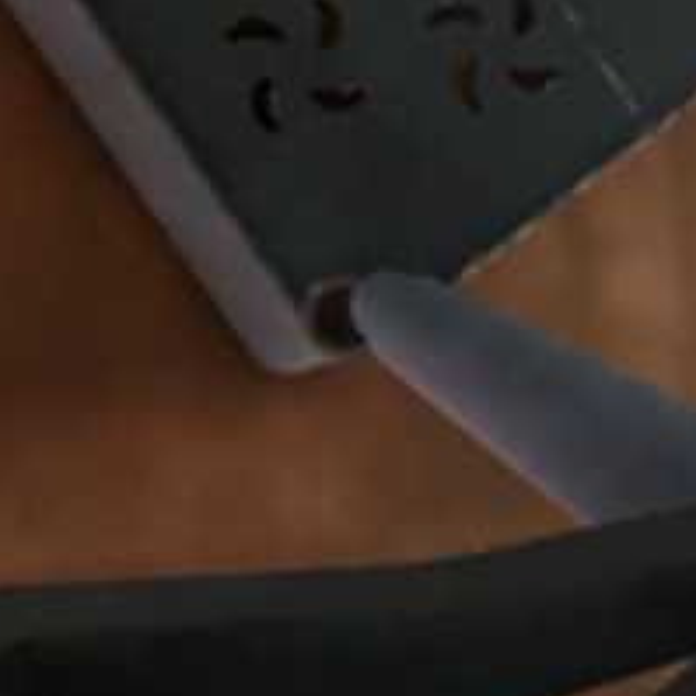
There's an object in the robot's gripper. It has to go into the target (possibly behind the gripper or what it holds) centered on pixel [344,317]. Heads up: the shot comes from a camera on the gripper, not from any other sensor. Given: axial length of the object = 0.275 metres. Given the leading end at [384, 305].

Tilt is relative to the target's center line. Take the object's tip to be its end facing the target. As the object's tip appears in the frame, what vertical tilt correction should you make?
Tip tilted down
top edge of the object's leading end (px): [387, 270]
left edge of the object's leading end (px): [350, 305]
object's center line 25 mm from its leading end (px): [425, 331]
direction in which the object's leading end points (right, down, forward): [-0.29, -0.05, 0.95]
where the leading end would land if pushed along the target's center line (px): [344, 316]
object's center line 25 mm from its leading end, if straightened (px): [426, 294]
